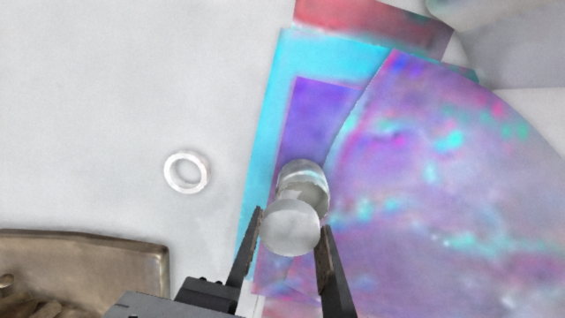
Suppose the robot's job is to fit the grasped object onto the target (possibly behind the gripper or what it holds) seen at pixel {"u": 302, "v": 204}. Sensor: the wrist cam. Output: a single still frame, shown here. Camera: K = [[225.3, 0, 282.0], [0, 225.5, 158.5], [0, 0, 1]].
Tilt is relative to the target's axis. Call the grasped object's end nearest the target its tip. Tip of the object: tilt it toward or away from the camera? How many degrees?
Away, 8°
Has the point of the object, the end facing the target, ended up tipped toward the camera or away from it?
Toward the camera
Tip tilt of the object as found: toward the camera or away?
As found, the tip is tilted 8° toward the camera.
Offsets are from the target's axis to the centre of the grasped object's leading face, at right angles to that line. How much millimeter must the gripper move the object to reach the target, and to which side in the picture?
11.1 mm to the right
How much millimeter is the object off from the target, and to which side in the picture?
11.1 mm to the left
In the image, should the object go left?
No
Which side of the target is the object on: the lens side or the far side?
the far side
